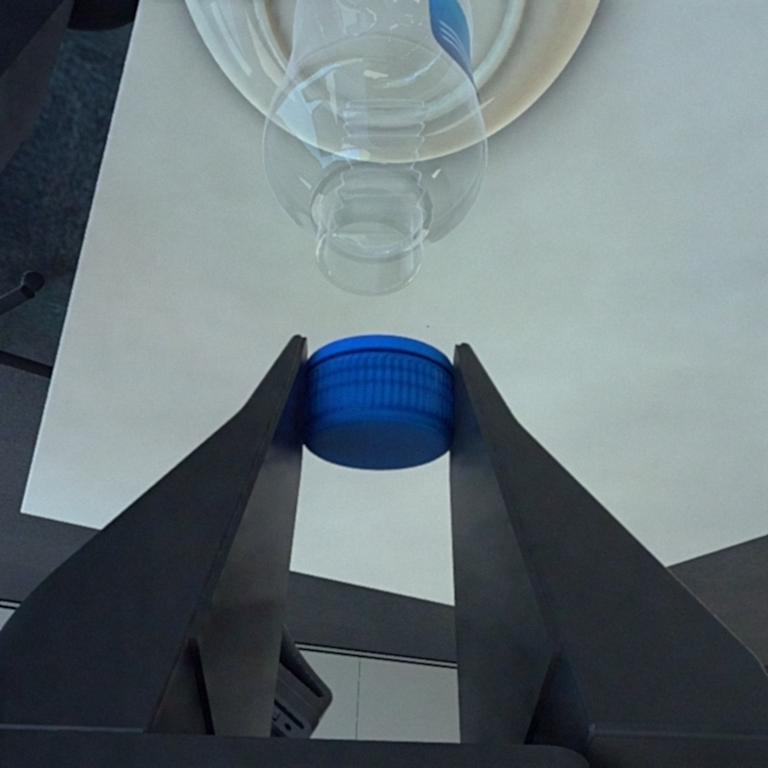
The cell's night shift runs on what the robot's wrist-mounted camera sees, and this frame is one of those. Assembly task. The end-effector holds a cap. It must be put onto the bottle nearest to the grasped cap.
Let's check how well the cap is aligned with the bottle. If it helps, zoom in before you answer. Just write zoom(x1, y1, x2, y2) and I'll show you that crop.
zoom(230, 190, 610, 570)
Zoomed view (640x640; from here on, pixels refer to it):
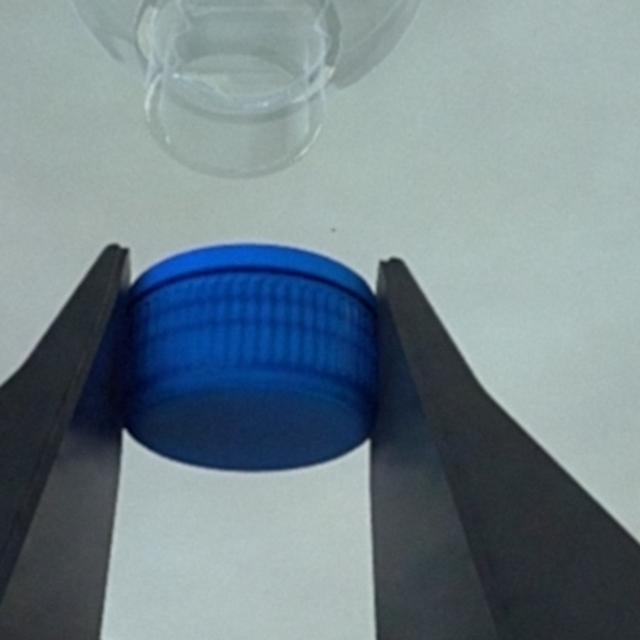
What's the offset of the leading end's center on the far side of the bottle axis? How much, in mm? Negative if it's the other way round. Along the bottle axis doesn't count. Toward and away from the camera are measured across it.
+1
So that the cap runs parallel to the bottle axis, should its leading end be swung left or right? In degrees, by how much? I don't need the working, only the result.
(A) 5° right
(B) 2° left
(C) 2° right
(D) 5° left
C
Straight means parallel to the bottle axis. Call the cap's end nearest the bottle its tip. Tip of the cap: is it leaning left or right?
Left.
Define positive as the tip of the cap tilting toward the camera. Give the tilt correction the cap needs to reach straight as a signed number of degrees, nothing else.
-8
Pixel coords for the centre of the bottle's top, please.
[233, 116]
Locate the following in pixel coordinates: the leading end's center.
[251, 310]
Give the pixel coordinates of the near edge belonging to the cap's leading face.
[257, 242]
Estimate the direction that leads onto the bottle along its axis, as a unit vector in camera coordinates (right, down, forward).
[0.03, -0.81, 0.59]
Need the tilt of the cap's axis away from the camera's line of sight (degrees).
61°
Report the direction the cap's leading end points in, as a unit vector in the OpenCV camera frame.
[0.01, -0.88, 0.47]
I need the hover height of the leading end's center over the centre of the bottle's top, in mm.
35 mm
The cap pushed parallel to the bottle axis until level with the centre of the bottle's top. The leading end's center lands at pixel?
[259, 122]
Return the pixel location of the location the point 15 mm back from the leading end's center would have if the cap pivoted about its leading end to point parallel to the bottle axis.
[246, 412]
